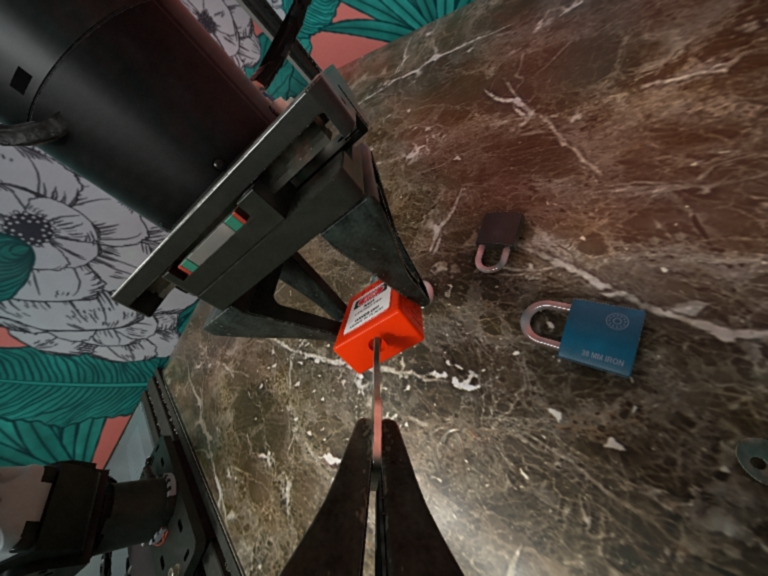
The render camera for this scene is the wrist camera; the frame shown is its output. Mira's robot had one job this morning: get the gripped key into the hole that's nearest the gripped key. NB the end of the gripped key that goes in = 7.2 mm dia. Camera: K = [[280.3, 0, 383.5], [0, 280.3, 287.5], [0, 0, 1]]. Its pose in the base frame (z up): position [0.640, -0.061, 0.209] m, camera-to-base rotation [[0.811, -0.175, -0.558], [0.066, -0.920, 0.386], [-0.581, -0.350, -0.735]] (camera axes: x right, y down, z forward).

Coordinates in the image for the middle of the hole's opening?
x=377, y=345
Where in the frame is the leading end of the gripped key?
x=376, y=338
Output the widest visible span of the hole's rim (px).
18 px
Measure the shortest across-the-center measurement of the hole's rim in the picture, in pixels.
14 px
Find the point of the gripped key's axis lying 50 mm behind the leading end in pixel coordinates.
x=374, y=459
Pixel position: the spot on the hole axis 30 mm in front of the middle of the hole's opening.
x=370, y=400
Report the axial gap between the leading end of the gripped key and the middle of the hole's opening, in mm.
2.3 mm
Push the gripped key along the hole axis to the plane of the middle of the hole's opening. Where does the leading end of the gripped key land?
x=377, y=335
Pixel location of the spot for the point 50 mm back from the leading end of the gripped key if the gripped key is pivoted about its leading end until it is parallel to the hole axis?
x=360, y=453
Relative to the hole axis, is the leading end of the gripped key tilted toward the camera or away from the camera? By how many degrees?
toward, 3°
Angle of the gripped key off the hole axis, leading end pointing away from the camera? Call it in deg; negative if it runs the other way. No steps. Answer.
-3
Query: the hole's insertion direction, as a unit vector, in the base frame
[-0.35, 0.79, -0.51]
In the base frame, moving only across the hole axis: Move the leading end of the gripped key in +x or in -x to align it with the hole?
-x
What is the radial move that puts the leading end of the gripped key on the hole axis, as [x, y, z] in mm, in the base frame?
[-2.3, -3.5, -3.8]
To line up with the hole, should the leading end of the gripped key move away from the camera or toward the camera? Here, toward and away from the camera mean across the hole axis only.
away
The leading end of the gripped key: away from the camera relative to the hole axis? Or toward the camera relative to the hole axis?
toward
